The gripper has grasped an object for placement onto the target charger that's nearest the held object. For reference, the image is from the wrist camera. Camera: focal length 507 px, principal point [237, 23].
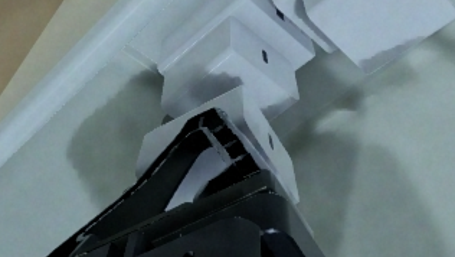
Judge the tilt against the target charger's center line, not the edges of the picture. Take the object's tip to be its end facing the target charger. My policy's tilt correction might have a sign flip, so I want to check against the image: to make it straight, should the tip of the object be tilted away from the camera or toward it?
The tip should be tilted toward the camera.

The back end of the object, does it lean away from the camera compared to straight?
No

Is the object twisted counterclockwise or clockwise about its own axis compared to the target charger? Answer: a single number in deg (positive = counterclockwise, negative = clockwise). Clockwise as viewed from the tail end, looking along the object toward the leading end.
-16

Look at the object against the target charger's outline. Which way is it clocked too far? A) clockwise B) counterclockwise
A

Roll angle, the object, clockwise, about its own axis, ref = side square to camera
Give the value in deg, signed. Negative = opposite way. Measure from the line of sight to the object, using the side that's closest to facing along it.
-32

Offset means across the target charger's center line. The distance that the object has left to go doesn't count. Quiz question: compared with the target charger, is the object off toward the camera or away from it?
Away from it

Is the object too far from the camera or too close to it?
Too far from the camera, by 1.5 mm.
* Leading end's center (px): [219, 145]
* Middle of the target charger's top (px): [229, 106]
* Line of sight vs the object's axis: 34°
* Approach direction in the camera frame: [-0.03, -0.55, 0.83]
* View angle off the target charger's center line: 43°
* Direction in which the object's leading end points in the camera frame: [-0.02, -0.35, 0.94]
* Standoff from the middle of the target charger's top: 19.9 mm
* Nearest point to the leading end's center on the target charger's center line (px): [230, 142]
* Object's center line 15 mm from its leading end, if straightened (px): [219, 177]
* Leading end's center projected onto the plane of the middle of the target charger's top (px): [219, 109]
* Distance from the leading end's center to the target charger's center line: 4.5 mm
